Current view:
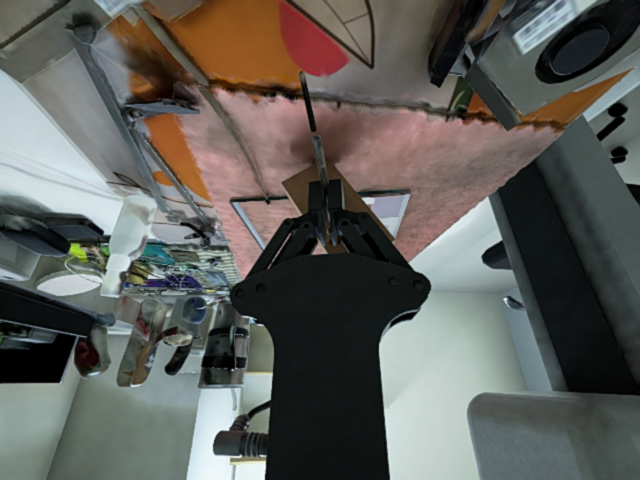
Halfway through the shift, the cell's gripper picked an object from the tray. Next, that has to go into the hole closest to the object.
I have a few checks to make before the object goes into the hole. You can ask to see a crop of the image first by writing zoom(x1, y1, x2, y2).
zoom(280, 190, 380, 290)
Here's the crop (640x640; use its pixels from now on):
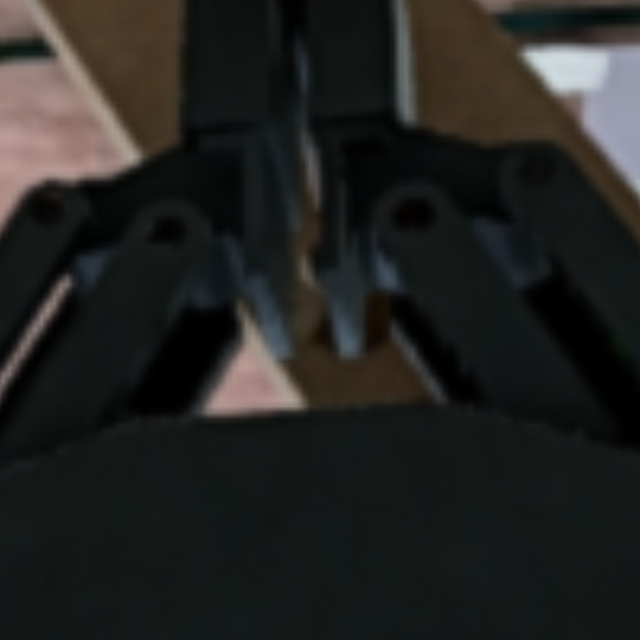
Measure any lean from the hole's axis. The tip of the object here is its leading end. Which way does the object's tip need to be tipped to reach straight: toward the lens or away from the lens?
Away from the lens, by 9°.
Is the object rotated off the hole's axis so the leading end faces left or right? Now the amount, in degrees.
0 deg
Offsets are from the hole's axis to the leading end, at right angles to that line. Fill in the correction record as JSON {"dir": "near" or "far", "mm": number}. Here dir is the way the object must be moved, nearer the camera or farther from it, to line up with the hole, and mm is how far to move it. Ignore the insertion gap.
{"dir": "far", "mm": 2.6}
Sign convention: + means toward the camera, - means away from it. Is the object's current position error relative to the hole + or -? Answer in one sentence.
The error is +.
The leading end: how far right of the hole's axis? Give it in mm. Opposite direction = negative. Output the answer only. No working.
0.3
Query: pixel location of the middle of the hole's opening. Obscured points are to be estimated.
[351, 304]
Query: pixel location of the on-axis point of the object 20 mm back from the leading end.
[322, 150]
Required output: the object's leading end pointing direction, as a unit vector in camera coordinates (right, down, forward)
[0.16, 0.57, 0.80]
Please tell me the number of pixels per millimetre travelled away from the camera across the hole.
7.6
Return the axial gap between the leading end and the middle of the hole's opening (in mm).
13.7
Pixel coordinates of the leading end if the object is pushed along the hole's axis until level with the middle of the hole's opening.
[358, 324]
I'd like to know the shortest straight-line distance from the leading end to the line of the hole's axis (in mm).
2.6
